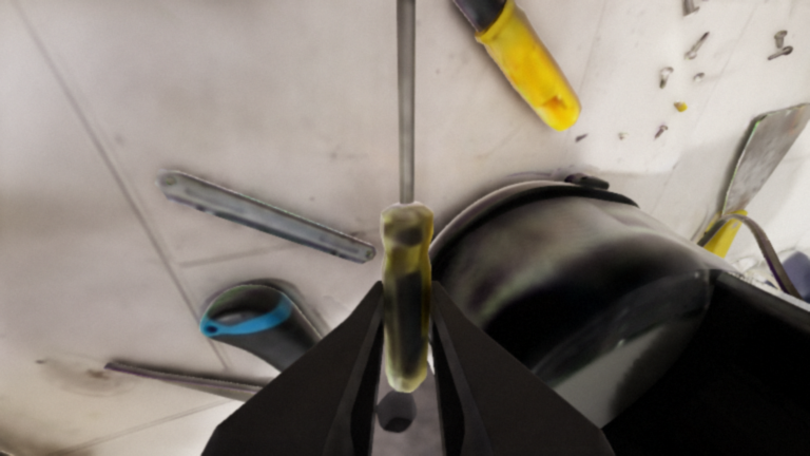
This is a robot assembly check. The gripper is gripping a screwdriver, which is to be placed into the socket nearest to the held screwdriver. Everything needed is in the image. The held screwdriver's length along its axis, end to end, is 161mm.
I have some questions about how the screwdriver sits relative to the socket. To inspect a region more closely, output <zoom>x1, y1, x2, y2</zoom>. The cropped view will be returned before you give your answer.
<zoom>310, 206, 560, 456</zoom>
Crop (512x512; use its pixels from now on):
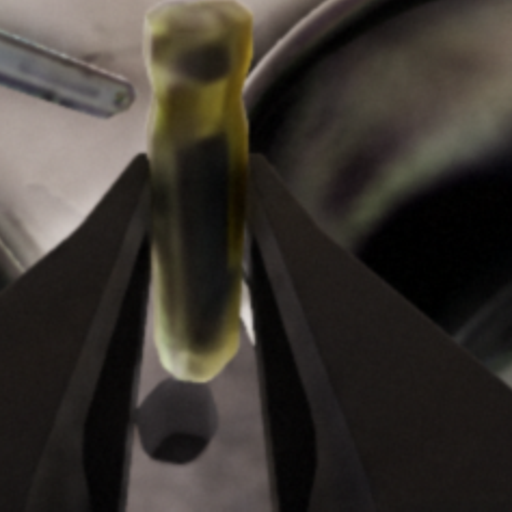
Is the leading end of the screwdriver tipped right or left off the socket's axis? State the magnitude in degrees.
left, 1°
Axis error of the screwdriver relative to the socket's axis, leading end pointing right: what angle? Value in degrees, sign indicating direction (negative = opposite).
-1
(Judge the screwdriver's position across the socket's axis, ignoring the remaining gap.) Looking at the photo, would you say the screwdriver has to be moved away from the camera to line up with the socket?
Yes
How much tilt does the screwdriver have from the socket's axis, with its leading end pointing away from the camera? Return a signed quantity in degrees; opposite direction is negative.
-8
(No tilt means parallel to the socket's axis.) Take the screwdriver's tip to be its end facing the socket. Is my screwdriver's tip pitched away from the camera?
No.
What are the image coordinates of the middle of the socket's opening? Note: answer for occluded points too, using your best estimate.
(177, 417)
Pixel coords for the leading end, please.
(196, 358)
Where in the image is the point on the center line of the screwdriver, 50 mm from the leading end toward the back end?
(196, 183)
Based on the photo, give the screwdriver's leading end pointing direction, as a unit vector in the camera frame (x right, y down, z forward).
[0.00, 0.92, 0.38]
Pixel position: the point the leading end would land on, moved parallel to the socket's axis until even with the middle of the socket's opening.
(199, 443)
